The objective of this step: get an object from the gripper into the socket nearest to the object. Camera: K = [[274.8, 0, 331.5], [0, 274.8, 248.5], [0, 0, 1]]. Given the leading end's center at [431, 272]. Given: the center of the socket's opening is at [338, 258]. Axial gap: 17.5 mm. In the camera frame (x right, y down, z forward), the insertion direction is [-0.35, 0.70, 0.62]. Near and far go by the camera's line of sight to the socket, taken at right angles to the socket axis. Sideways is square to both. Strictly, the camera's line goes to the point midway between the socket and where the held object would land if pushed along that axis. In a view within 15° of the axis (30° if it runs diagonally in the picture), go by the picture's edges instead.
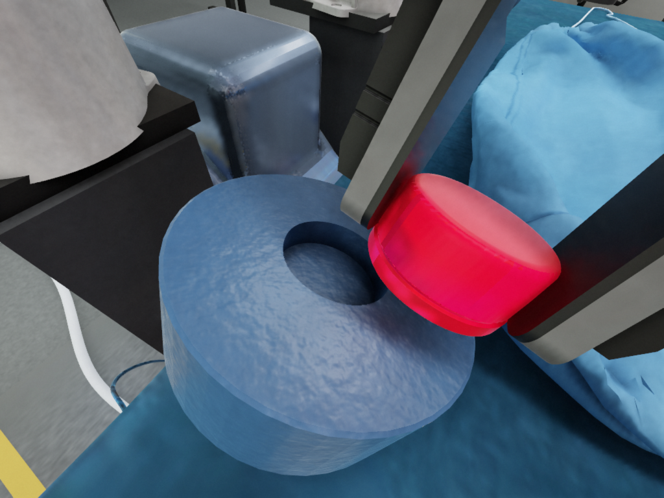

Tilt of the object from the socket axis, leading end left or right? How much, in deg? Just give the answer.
1° left
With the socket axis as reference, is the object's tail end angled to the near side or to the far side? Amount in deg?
3° to the far side
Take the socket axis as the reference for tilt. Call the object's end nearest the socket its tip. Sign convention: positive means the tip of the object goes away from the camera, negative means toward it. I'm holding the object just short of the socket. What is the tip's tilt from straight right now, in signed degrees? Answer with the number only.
-3
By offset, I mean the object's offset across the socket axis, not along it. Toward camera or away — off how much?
7.2 mm toward the camera.
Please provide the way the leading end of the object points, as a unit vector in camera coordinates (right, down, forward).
[-0.39, 0.71, 0.58]
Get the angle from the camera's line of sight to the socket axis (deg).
51
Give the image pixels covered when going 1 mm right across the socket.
3.4
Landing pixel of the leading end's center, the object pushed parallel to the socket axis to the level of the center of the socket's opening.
[392, 316]
